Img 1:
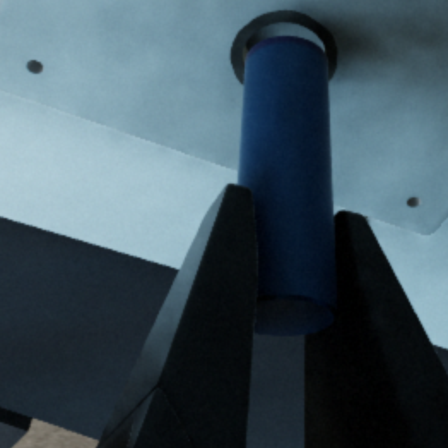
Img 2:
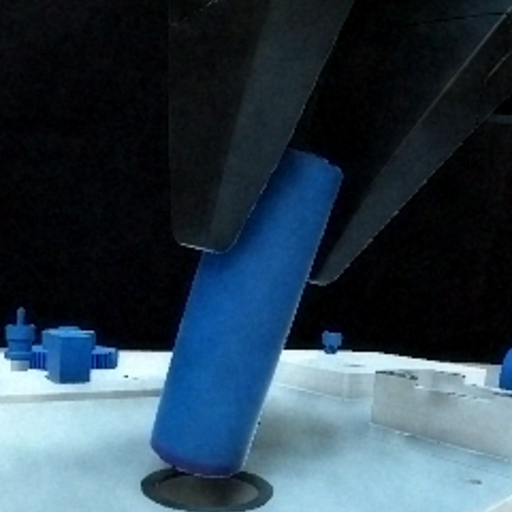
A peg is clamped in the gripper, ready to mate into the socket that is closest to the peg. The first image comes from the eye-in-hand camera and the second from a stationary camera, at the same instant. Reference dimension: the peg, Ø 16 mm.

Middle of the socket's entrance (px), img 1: x=284, y=58
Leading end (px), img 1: x=286, y=61
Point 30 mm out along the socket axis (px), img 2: x=218, y=300
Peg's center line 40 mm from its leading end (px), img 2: x=272, y=212
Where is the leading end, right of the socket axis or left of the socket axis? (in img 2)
Left
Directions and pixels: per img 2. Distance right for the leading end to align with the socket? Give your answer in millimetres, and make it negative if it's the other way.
2
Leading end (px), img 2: x=196, y=453
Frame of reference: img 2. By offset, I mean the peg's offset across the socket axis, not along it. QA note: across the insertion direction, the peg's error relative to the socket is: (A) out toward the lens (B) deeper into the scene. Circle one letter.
B
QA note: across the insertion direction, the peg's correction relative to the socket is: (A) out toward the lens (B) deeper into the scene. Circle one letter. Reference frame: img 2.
A
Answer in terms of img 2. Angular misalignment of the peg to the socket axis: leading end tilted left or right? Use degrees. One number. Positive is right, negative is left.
-13
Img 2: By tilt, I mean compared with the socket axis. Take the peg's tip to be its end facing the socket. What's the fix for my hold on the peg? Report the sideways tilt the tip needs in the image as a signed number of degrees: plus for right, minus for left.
13°
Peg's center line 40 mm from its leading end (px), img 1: x=283, y=259
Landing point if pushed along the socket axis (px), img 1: x=286, y=47
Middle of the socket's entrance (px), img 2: x=207, y=486
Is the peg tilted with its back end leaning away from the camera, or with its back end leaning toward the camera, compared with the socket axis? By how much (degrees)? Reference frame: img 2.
Toward, 9°
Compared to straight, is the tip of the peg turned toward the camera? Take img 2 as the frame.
No
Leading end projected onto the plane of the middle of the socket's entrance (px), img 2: x=195, y=482
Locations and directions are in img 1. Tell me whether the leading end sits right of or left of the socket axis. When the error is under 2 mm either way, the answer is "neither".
neither
